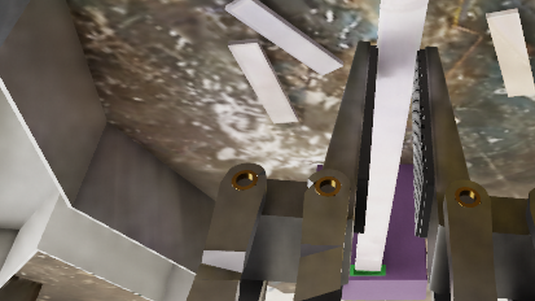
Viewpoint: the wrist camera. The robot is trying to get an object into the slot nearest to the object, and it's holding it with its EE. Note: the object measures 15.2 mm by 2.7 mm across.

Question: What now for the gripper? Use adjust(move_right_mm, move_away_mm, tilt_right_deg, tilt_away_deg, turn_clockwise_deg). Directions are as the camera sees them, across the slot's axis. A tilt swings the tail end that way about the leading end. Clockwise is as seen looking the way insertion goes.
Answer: adjust(-0.1, -0.5, -6, -3, -1)
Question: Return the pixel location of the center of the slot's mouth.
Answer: (367, 270)
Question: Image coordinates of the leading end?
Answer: (367, 268)
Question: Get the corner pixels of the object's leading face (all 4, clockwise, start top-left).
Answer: (355, 265), (380, 266), (380, 271), (355, 269)
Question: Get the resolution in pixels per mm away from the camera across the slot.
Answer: 1.8
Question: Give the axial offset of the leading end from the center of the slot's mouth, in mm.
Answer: 2
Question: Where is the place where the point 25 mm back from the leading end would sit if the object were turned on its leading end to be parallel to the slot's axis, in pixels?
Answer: (365, 254)
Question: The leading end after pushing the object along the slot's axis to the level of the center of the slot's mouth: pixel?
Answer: (367, 269)
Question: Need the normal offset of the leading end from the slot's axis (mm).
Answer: 0
